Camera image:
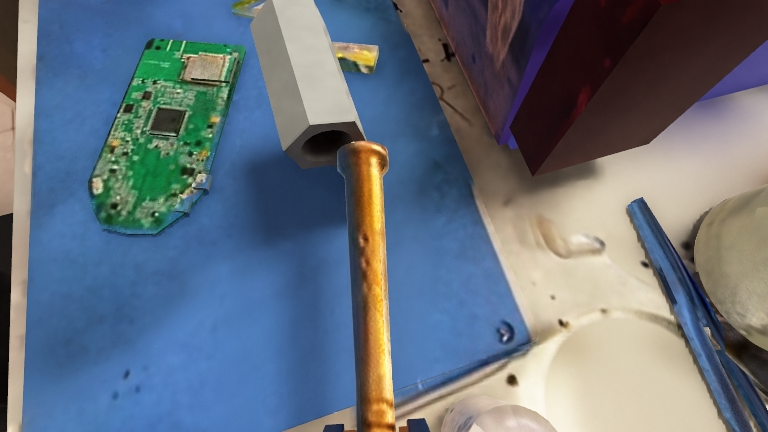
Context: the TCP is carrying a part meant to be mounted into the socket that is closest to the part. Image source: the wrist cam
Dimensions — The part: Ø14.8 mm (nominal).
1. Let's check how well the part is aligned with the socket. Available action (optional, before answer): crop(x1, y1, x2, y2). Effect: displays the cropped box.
crop(190, 40, 490, 340)
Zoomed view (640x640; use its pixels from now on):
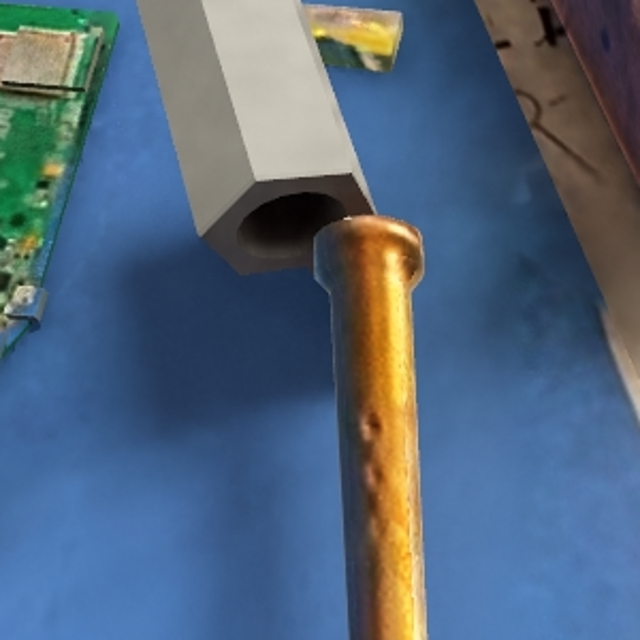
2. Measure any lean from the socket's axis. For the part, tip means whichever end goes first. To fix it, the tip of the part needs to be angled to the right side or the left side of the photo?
It needs to be angled to the left side.
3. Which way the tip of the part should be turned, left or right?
It should be turned to the left.
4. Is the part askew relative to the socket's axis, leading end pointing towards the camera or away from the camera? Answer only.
Towards
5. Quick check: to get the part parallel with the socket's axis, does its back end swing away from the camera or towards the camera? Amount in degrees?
5 degrees towards
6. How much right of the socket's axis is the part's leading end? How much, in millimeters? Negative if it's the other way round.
10
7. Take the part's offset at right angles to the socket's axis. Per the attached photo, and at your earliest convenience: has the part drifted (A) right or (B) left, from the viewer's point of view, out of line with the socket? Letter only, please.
A
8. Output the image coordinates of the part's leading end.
[367, 232]
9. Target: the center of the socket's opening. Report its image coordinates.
[292, 227]
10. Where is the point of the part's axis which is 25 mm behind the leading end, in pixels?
[376, 407]
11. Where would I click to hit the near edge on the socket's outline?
[279, 196]
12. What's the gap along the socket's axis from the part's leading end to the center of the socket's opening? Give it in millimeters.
4 mm
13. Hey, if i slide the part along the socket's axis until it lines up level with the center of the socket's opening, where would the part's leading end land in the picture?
[359, 209]
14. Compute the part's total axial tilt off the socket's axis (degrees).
16
